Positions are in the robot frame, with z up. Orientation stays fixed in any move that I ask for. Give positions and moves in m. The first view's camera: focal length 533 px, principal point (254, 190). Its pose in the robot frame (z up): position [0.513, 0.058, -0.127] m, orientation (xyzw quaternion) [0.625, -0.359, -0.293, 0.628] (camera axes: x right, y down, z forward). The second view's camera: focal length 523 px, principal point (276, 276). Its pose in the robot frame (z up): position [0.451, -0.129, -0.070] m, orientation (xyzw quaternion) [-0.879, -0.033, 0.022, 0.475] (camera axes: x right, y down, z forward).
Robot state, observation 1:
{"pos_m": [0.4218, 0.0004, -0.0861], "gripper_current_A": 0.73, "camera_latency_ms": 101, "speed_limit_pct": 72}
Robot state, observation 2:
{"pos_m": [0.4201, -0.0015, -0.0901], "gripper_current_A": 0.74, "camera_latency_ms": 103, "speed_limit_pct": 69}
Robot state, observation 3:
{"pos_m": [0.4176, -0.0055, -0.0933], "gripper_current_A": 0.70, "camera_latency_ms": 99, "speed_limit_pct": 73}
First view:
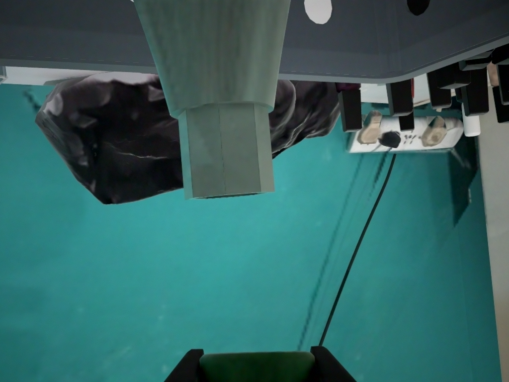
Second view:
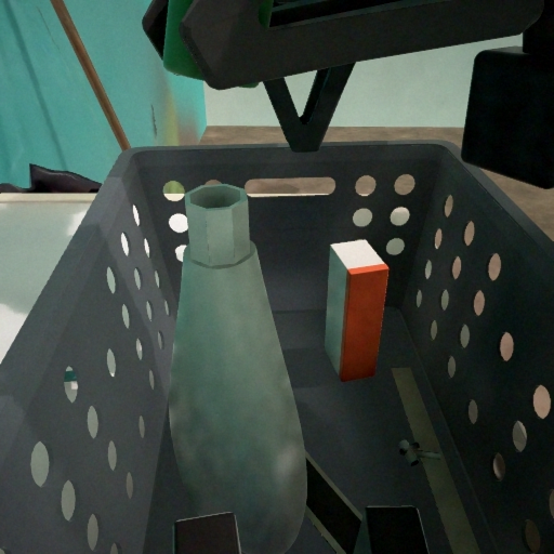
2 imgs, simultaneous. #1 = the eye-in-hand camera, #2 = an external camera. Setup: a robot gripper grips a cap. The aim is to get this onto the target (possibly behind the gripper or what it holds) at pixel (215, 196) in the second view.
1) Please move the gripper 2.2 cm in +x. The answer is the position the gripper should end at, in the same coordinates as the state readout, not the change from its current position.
[0.4396, -0.0055, -0.0933]
